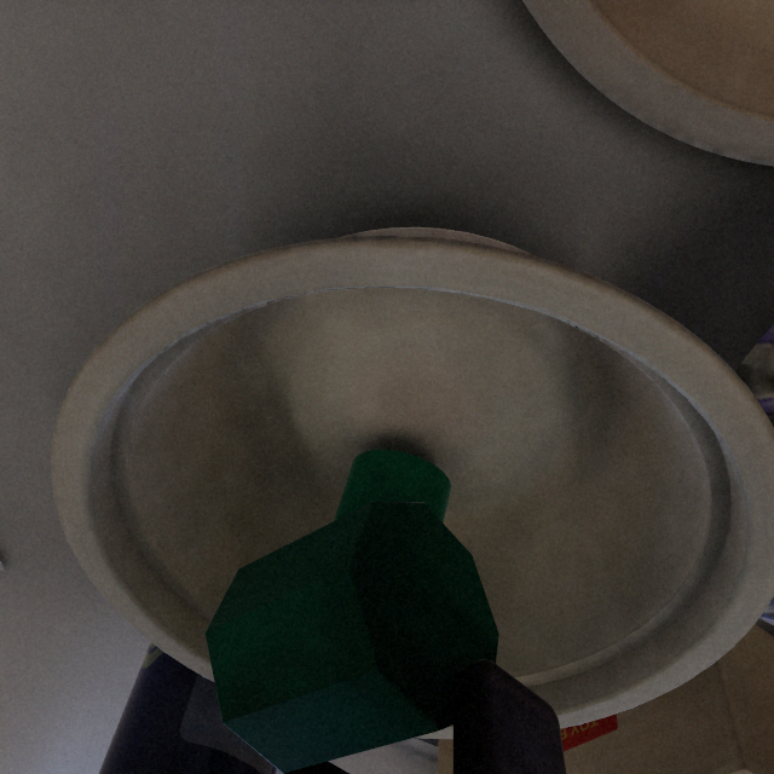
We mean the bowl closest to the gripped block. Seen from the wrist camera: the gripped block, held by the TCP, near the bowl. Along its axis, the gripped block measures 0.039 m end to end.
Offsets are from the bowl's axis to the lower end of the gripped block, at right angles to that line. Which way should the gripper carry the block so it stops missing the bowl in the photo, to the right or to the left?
It should carry it to the right.

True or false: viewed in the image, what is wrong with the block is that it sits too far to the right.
False

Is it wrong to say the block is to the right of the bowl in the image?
Yes

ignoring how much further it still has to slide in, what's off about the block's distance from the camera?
it's too close

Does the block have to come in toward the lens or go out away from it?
out

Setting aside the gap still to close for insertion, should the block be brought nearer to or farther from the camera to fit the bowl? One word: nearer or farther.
farther

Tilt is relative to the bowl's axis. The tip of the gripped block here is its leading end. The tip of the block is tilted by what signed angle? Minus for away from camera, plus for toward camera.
-5°

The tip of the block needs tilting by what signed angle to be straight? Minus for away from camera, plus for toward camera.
+5°

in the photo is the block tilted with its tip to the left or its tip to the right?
right

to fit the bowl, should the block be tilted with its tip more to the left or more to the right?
left

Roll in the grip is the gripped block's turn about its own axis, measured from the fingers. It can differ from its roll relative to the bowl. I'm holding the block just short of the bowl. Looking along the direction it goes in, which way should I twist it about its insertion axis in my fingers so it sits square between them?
Counterclockwise

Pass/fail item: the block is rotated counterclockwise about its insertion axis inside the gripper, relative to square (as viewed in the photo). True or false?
False

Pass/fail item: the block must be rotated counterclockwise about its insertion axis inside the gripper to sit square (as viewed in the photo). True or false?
True
